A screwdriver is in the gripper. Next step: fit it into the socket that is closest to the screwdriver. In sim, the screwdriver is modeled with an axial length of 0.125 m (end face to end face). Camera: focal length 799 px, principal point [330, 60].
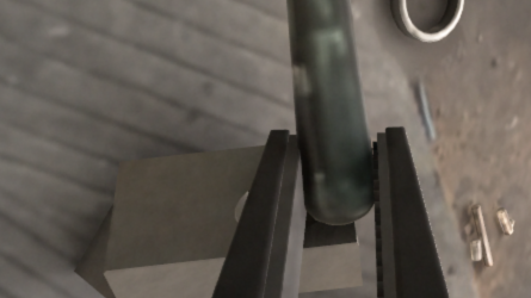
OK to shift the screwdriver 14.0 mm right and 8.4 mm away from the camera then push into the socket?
No. That move goes the wrong way. Swing the screwdriver's tail end 20° towards the camera, pivoting on its leading end. Shift the screwdriver 14.0 mm left and 8.4 mm away from the camera. Then slide it straight in.
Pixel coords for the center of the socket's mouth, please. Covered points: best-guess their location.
[281, 205]
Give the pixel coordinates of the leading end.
[343, 219]
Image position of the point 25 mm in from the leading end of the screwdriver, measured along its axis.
[330, 127]
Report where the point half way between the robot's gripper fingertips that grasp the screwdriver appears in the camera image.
[338, 174]
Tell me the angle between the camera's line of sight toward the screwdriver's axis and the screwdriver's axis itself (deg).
55
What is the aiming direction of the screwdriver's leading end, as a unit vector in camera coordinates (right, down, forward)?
[0.12, 0.91, 0.40]
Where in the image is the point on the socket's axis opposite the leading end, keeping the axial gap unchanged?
[280, 201]
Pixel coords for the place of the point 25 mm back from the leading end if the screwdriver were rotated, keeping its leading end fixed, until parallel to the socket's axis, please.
[335, 151]
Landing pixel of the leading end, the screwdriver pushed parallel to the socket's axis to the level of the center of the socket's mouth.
[343, 223]
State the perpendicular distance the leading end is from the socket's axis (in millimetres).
16.3
